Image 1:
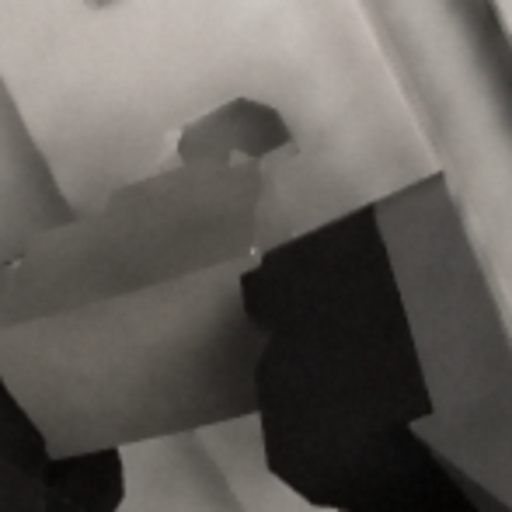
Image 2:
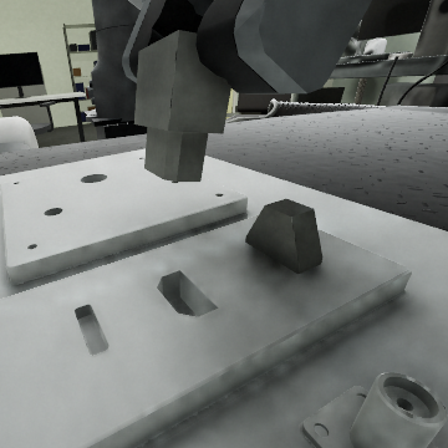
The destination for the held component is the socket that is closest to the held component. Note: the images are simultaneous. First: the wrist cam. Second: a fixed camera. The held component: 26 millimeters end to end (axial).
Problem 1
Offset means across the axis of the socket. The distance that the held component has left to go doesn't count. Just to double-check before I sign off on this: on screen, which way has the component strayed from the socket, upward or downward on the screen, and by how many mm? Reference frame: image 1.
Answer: Upward, 2.8 mm
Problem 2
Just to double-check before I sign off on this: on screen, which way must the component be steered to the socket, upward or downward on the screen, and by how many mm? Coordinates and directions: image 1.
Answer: Downward, 2.8 mm
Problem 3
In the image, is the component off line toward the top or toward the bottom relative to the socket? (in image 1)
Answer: Toward the top
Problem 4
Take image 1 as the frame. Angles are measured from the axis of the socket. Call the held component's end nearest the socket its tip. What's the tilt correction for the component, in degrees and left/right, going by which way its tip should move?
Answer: 7° right
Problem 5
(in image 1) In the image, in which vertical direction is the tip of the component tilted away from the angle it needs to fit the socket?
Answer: Up
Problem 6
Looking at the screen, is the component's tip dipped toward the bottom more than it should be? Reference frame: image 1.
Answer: No
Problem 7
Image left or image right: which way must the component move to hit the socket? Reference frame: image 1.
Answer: Image left
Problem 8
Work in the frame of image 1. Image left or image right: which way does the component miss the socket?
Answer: Image right
